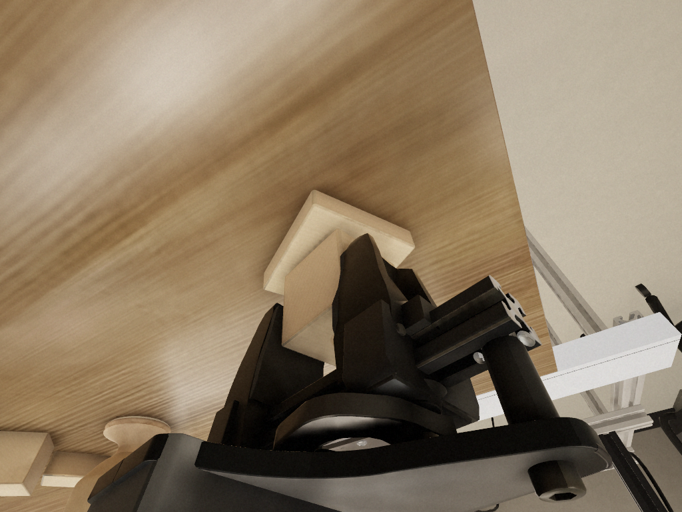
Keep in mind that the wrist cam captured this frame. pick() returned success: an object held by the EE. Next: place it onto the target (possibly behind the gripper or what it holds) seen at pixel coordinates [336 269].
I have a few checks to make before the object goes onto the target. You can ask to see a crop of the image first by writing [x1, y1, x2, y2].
[190, 130, 490, 430]
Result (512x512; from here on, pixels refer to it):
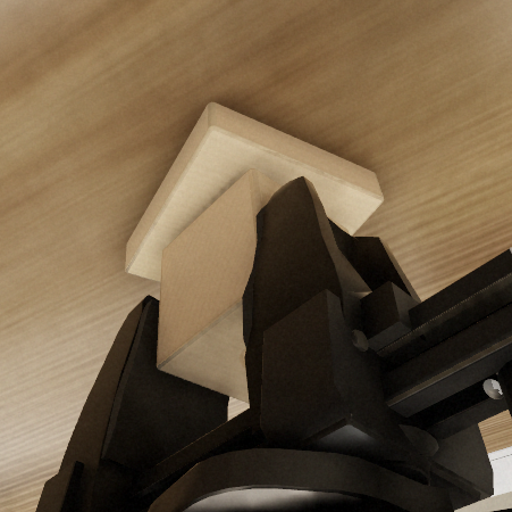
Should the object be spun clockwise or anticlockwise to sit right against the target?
anticlockwise
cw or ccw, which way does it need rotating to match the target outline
ccw
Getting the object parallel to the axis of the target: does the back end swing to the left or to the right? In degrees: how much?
0°
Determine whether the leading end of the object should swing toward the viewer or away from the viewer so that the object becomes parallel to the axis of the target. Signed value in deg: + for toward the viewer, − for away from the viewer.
0
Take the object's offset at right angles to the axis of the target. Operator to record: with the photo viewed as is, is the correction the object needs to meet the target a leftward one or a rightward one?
Leftward
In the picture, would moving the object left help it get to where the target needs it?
Yes
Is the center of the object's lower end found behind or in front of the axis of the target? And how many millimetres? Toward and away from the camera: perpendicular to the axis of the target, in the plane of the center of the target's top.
In front, 2 mm
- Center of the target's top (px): (250, 237)
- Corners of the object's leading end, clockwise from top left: (159, 251), (251, 165), (350, 230), (257, 300)
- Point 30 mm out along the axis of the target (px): (263, 350)
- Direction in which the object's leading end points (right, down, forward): [-0.09, -0.68, 0.73]
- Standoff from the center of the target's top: 3 mm
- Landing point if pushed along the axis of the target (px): (254, 231)
